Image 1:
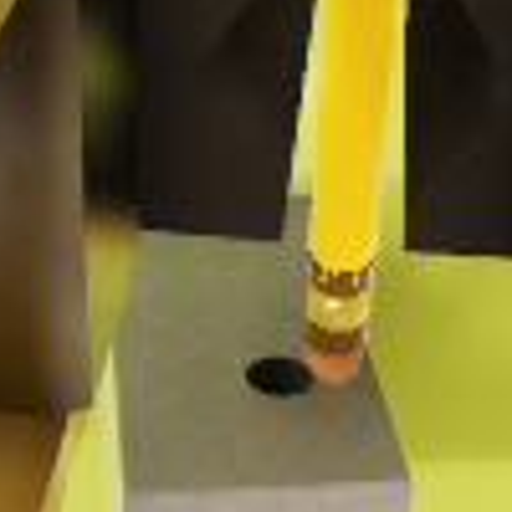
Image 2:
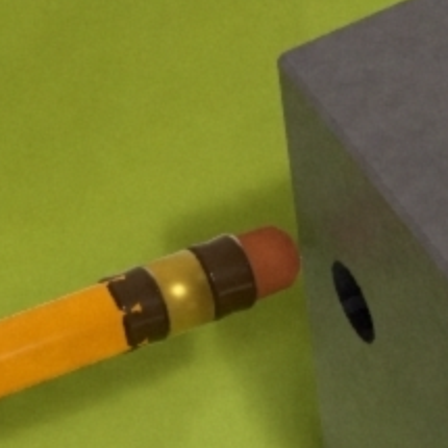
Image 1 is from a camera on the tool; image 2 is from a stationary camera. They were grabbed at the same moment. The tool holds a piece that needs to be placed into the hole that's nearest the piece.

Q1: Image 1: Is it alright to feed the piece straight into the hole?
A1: Not yet. Tilt the piece's rear end 7° away from the camera, pivoting on its leading end. Move the piece 6 mm left and 2 mm away from the camera. Then push it straight in.
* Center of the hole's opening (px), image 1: (279, 376)
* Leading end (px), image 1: (333, 370)
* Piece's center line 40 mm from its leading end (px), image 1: (355, 81)
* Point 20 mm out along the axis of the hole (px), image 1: (289, 233)
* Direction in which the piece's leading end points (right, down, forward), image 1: [-0.06, 0.90, 0.44]
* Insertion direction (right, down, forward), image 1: [-0.08, 0.94, 0.32]
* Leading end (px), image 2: (291, 251)
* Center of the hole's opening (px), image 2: (352, 302)
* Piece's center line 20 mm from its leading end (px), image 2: (92, 324)
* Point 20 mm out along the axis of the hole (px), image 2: (151, 388)
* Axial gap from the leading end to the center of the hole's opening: 3 mm
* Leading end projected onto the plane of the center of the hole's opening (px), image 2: (322, 238)
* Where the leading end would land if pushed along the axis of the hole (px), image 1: (331, 390)

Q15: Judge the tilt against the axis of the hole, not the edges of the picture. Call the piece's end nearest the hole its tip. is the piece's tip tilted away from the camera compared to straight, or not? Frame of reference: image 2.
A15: yes

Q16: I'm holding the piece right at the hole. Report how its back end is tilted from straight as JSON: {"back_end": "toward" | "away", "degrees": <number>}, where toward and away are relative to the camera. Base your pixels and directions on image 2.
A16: {"back_end": "toward", "degrees": 7}

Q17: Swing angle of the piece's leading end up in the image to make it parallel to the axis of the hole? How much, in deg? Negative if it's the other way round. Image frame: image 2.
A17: 3

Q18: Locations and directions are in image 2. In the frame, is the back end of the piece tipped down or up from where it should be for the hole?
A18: up
